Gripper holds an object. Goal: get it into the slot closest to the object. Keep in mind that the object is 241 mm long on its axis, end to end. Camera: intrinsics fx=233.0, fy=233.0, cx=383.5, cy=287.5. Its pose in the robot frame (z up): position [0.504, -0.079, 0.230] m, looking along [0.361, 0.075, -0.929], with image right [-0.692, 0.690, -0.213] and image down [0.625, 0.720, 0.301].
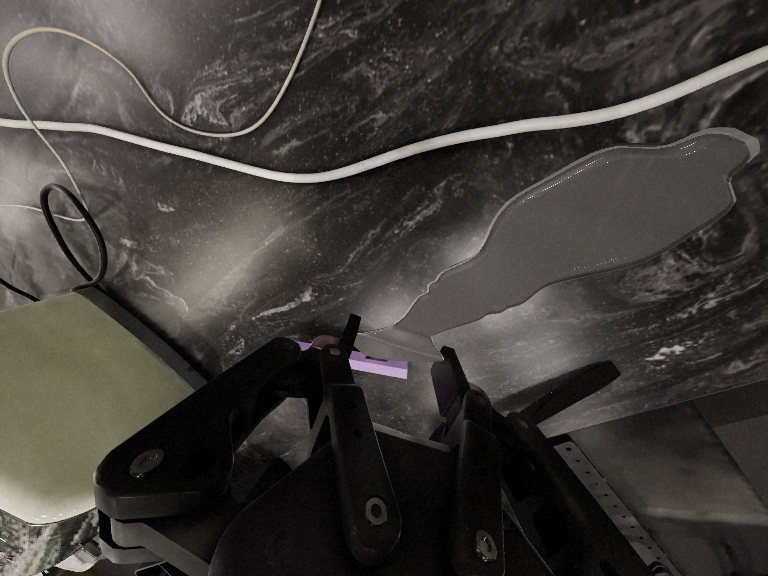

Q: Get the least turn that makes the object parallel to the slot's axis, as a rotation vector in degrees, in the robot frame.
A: [15, -2, 16]
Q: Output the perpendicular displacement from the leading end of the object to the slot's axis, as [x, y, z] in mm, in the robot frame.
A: [-3.2, 4.1, 0.3]
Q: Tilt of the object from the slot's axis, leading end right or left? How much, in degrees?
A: 12° left
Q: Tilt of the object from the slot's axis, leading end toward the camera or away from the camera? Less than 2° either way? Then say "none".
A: away
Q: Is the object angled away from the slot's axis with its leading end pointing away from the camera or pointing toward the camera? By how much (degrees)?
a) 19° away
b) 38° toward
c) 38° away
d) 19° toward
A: a
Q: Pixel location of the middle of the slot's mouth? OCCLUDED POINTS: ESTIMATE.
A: [376, 358]
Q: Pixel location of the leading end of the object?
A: [371, 356]
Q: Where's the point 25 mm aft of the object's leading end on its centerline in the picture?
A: [375, 353]
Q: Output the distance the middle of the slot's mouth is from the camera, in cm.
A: 25.6 cm
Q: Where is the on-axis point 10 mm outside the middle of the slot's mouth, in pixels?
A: [375, 355]
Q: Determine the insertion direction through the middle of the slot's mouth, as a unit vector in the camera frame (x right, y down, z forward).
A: [0.05, 0.62, 0.78]
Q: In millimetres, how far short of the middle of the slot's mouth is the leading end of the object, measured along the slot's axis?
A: Hard to tell at this size: probably 0 to 13 mm. A closer look would help.
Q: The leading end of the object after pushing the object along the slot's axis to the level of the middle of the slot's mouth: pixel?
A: [371, 357]
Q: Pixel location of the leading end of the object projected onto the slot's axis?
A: [376, 357]
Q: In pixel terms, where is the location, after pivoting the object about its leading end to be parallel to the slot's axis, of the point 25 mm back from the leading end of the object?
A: [368, 346]
